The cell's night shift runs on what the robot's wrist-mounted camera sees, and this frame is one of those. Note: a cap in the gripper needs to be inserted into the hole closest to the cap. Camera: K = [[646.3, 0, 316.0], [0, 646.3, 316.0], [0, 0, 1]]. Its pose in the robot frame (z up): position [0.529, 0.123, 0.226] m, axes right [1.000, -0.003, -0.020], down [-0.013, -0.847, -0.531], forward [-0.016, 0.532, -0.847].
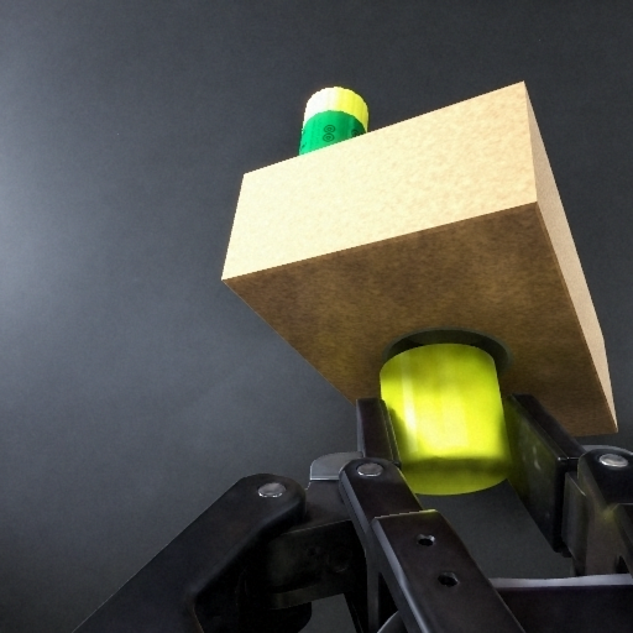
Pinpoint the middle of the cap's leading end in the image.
(436, 371)

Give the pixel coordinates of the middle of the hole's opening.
(446, 360)

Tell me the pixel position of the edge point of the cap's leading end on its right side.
(494, 366)

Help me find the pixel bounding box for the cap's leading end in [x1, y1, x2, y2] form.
[379, 343, 494, 395]

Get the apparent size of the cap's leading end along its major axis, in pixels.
115 px

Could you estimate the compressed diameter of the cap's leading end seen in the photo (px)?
52 px

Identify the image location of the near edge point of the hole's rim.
(446, 329)

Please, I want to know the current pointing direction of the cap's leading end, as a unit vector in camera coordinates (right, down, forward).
[-0.02, -0.84, 0.54]

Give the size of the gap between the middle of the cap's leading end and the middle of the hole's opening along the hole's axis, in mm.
2.3 mm

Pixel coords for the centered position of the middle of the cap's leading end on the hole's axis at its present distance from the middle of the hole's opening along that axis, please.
(446, 367)

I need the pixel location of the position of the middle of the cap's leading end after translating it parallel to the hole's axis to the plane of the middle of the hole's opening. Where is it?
(436, 364)

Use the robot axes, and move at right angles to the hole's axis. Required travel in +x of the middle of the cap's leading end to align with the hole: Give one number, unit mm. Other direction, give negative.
2.3

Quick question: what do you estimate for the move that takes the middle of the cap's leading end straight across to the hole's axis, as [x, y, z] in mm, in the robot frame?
[2.3, -0.2, 2.4]

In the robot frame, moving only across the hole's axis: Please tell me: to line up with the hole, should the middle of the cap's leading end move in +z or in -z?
+z

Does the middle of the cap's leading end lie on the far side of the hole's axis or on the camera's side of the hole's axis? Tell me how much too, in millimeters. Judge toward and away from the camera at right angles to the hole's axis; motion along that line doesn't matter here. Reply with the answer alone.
far side, 2.1 mm

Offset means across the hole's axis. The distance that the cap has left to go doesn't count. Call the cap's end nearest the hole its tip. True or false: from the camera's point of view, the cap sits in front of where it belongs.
False

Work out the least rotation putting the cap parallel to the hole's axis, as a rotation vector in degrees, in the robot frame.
[0, 0, -7]

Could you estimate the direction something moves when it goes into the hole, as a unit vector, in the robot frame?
[0.10, 0.99, 0.00]

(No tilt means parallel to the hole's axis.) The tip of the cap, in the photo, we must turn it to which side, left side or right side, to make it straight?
right

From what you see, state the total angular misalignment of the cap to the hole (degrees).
7 degrees
